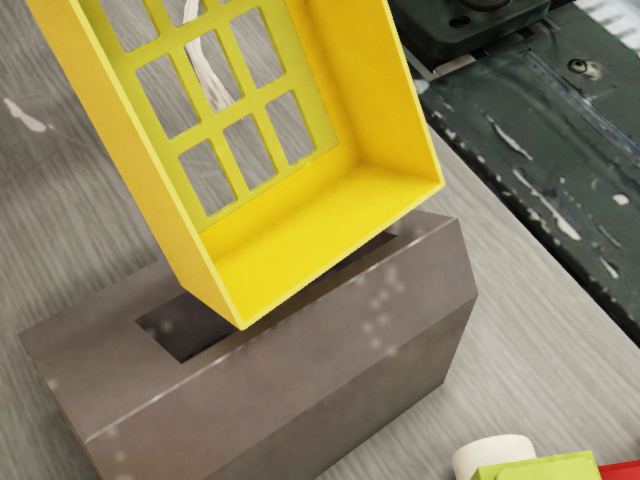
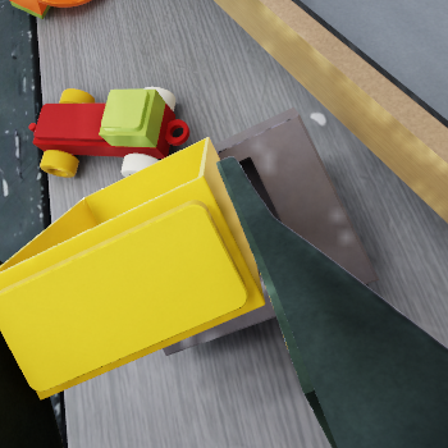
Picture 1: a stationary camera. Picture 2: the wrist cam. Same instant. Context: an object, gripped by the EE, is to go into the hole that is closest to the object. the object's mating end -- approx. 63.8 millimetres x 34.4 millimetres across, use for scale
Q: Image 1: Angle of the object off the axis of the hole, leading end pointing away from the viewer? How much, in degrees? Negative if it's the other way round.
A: 5.6

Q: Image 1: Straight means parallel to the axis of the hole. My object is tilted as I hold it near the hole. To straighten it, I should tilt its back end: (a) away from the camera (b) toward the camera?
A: a

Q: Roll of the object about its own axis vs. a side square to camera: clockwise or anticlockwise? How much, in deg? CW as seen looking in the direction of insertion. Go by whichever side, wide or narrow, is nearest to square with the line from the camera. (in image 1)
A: Anticlockwise, 23.6°

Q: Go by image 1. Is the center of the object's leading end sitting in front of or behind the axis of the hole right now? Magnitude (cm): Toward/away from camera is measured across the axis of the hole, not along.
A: In front, 1.44 cm

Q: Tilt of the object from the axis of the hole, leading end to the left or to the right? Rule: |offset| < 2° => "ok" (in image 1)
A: Right

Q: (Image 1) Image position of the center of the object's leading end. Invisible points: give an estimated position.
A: [312, 237]

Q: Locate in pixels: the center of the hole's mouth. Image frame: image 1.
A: [264, 278]

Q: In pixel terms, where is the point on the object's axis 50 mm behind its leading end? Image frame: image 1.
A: [232, 50]

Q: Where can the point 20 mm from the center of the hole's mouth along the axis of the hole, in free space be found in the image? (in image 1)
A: [238, 213]

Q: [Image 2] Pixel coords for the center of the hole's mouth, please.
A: [201, 223]

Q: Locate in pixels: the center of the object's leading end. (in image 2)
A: [161, 202]

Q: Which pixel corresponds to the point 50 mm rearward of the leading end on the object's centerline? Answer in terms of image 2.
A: [144, 236]

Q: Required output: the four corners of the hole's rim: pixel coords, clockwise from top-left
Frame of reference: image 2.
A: [120, 215], [250, 156], [287, 231], [157, 283]

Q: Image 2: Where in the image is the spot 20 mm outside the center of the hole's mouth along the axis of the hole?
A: [197, 240]

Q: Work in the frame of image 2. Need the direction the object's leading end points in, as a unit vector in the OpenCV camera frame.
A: [0.12, -0.10, 0.99]

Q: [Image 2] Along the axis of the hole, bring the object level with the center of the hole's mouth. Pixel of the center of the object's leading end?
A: [165, 194]

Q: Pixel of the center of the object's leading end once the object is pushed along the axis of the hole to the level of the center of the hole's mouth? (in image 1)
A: [327, 278]
